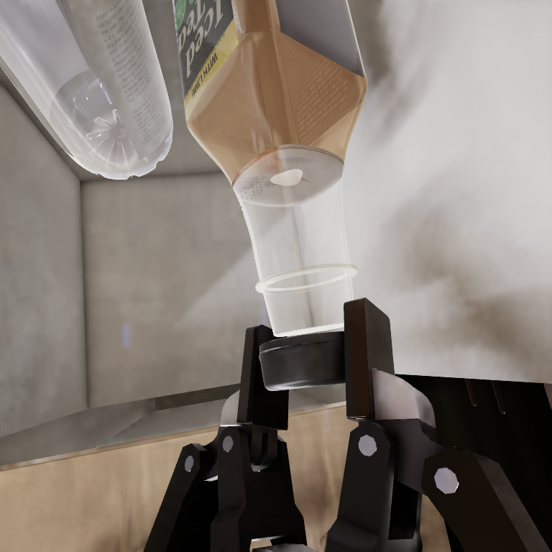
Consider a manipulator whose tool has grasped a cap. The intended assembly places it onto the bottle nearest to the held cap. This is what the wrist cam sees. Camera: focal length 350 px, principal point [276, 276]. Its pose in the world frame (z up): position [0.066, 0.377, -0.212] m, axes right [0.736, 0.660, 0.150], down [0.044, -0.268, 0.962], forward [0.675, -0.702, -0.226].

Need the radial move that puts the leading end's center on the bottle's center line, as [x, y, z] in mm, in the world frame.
[-0.1, 2.4, 0.0]
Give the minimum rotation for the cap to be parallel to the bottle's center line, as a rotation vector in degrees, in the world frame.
[2, 5, 0]
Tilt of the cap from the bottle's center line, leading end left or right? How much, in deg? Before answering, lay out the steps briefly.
Leading end at [311, 340]
10 mm back along its center line: [315, 368]
If it were straight, that would be at [316, 367]
The difference has a component of 1.0 px left
At about 2.73 px/mm, that's 1.0 / 2.73 = 0.4 mm
Its tail end leans asin(0.4 / 10) = 2° that way, so its leading end points right
Answer: Right, 2 degrees
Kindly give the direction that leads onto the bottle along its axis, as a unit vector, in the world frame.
[0.00, 0.00, -1.00]
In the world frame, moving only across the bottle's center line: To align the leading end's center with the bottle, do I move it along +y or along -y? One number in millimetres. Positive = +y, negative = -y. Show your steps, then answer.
Move right ≈ 1.7 mm, along [0.66, 0.75, 0.00]
Move to the far side ≈ -1.6 mm, along [0.75, -0.66, 0.00]
y: 1.7 × 0.75 + -1.6 × -0.66 = 2.3 mm
Answer: 2.3
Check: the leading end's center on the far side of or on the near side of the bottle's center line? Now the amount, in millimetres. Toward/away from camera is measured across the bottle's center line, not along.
Unclear from this view: somewhere between 6.0 mm to the near side and 20.0 mm to the far side. I'd look again from closer, or from another side.
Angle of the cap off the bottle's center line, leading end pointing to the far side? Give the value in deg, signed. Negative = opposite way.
5
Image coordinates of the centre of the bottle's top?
[314, 330]
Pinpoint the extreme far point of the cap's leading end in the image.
[312, 345]
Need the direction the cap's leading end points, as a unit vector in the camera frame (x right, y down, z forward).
[-0.10, -0.95, 0.30]
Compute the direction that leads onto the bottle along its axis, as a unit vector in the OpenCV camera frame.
[-0.15, -0.96, 0.23]
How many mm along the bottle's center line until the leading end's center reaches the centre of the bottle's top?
3.3 mm
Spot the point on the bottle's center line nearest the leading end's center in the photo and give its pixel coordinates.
[316, 339]
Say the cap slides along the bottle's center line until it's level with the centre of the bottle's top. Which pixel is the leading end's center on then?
[310, 331]
